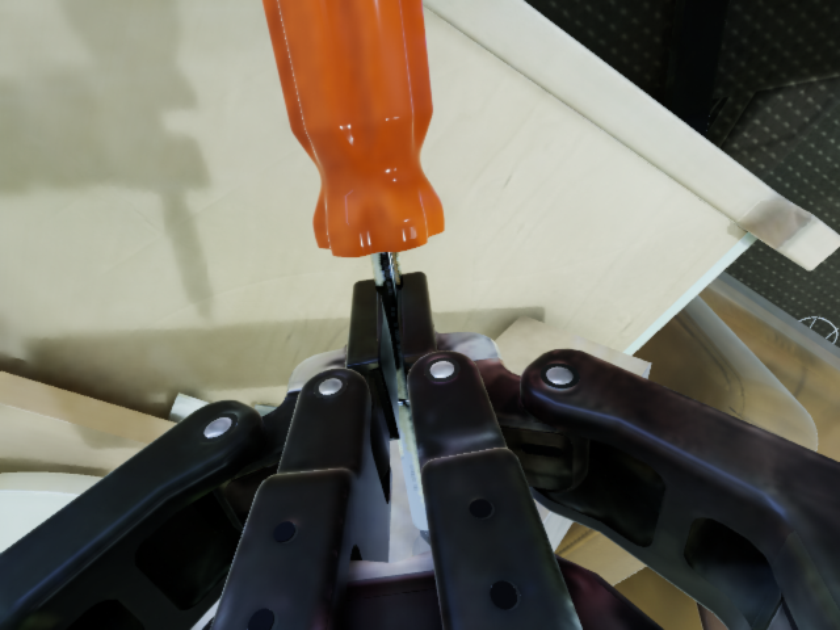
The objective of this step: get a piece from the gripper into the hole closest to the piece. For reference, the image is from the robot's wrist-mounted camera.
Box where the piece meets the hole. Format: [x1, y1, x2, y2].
[370, 490, 510, 630]
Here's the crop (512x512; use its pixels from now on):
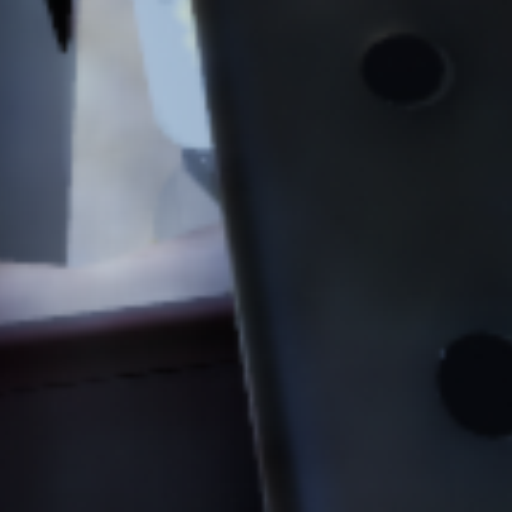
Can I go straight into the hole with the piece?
No. Tilt the piece's tail end 10 degrees nearer to the camera, pivoting on its leading end. Then slide it straight in.
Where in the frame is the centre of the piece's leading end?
[225, 204]
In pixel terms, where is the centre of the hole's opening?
[228, 217]
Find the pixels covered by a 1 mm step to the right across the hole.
11.0
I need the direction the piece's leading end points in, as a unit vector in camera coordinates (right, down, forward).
[0.12, 0.89, 0.43]
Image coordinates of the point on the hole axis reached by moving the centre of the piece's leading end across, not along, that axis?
[224, 193]
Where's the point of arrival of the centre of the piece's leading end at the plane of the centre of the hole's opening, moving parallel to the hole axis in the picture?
[229, 228]
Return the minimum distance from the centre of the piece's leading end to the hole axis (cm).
0.1
